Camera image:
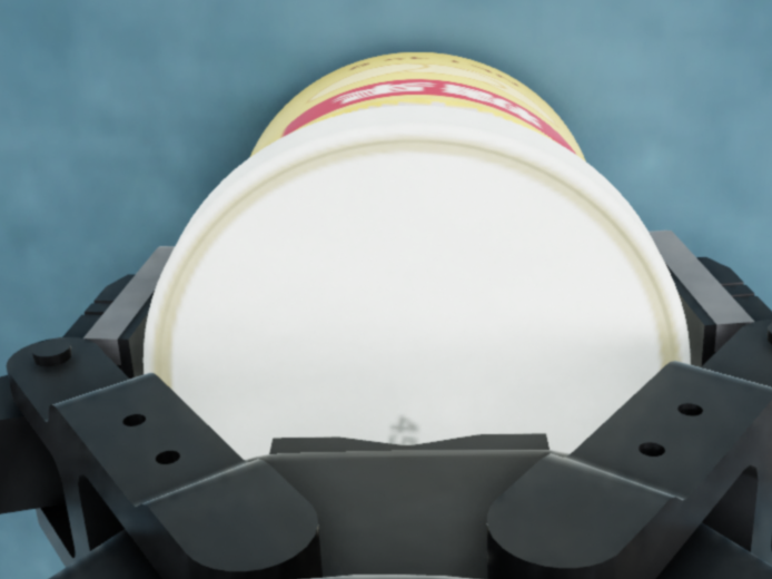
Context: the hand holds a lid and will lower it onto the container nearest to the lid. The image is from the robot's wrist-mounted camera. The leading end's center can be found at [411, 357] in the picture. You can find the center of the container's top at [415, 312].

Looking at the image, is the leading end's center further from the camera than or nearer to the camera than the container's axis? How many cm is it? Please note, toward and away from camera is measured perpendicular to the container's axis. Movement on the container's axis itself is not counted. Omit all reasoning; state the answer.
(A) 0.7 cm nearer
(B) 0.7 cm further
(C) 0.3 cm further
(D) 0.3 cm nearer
D
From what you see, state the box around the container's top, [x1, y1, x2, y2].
[202, 101, 639, 492]
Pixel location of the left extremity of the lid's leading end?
[157, 355]
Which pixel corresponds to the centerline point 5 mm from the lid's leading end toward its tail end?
[411, 374]
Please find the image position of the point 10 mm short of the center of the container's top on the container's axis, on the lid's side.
[415, 341]
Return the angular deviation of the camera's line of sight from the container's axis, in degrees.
26
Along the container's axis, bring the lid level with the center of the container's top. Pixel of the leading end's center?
[411, 295]
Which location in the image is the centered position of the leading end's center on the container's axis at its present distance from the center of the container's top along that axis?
[415, 376]
